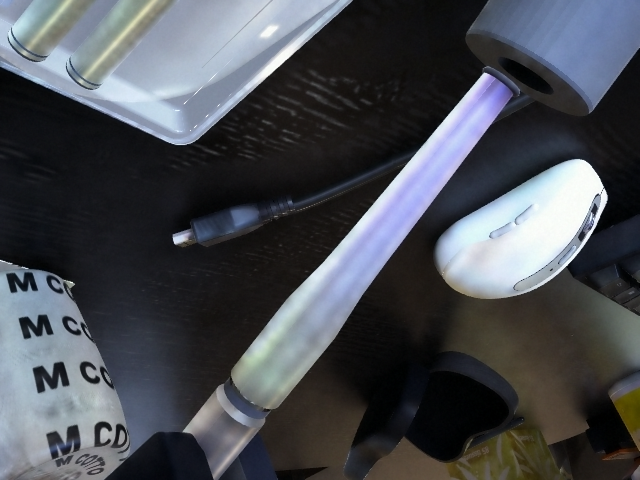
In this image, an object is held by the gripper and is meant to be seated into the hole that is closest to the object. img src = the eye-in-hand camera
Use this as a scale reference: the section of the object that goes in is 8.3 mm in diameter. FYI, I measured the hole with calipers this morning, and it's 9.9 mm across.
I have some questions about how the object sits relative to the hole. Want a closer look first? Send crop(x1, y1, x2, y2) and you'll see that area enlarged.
crop(300, 0, 640, 340)
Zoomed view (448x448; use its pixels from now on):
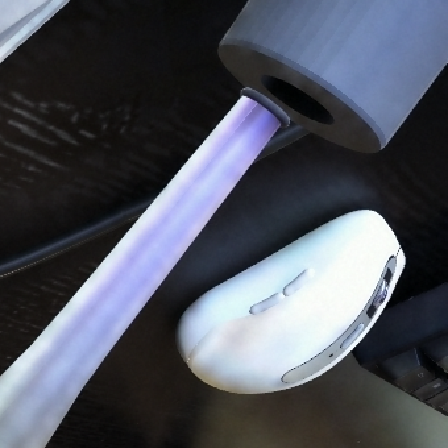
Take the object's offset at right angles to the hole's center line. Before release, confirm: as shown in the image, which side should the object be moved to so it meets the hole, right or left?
Right
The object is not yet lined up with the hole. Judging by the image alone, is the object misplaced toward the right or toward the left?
Toward the left
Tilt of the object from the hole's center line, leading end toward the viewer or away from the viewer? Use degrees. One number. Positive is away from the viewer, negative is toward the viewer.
-1
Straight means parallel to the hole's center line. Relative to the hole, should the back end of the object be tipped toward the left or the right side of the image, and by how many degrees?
Toward the right side, 4 degrees
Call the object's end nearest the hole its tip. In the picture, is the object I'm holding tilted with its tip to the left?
No
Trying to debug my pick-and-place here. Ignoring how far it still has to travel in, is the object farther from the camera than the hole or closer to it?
Closer
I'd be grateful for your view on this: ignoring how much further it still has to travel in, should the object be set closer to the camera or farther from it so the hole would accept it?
farther
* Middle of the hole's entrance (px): (296, 100)
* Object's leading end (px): (267, 104)
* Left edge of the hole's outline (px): (259, 76)
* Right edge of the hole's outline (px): (333, 123)
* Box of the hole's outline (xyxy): [259, 74, 334, 124]
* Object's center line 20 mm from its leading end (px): (146, 254)
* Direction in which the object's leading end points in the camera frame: [0.60, -0.77, -0.20]
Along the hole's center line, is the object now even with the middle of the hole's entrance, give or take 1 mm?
No
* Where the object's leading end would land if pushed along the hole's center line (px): (290, 71)
